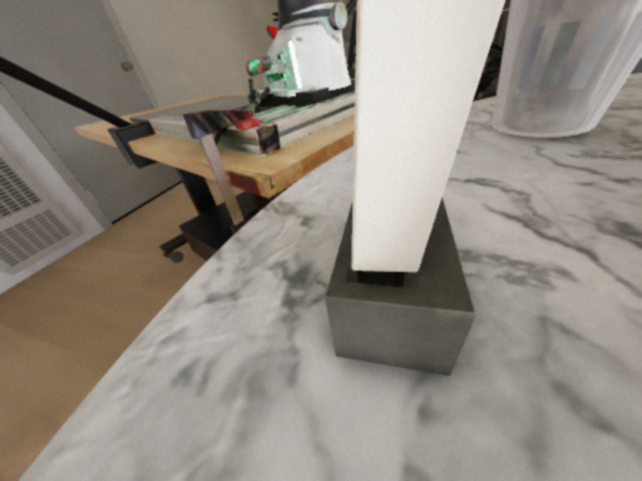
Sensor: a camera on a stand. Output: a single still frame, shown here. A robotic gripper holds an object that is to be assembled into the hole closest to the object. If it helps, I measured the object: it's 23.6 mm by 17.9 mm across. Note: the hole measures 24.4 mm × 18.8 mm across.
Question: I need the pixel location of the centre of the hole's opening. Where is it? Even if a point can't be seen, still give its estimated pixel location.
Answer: (379, 256)
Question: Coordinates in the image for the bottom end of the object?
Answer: (381, 242)
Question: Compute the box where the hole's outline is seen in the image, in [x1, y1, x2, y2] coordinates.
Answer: [345, 233, 411, 288]
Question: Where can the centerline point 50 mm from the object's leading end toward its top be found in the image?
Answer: (410, 32)
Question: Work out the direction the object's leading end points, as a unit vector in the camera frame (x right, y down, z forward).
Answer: [0.08, 0.71, 0.70]
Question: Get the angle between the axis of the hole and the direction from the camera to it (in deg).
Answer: 48.0°
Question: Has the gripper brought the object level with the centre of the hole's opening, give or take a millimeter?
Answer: No
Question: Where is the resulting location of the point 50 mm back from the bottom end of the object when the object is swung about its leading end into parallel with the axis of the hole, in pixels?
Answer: (386, 33)
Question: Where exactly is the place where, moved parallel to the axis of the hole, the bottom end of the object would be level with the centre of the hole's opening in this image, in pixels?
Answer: (380, 256)
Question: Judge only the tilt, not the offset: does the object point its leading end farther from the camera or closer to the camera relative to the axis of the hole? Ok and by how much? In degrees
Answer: Farther, 6.1°
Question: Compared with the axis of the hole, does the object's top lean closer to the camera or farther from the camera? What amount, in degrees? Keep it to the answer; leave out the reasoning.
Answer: Closer, 6.1°
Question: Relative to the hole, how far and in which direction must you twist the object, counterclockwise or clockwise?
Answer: Twist it 7.4° clockwise.
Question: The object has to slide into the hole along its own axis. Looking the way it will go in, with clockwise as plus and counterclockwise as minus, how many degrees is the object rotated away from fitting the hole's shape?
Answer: -7.4°
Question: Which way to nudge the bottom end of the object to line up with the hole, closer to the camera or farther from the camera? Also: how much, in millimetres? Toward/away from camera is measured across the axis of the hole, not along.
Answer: Farther, 0.1 mm
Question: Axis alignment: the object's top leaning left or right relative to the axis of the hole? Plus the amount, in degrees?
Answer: Right, 4.3°
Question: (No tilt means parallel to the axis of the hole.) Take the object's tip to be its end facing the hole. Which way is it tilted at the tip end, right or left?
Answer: left
